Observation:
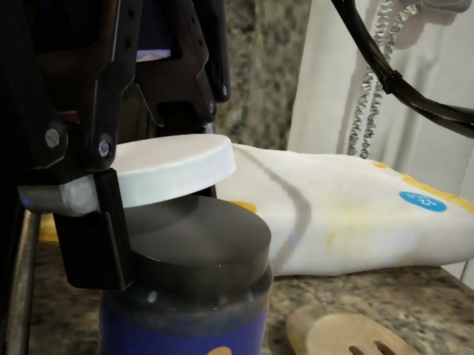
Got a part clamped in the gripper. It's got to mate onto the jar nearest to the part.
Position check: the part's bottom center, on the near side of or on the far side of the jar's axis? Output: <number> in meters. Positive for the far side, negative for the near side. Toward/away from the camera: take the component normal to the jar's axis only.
0.008
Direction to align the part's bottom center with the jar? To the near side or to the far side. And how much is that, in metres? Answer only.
Near side, 0.008 m
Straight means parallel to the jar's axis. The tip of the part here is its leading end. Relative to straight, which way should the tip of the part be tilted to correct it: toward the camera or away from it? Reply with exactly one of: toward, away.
away
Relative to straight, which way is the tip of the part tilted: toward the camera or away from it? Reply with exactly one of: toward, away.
toward
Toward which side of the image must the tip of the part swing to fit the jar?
Left
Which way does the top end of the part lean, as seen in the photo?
Left
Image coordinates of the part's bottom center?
(148, 180)
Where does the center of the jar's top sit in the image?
(193, 223)
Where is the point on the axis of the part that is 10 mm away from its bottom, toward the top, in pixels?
(142, 154)
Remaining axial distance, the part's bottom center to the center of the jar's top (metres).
0.012 m
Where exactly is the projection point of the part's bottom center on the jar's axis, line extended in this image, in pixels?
(196, 192)
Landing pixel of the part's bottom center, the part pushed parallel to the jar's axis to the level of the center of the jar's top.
(146, 211)
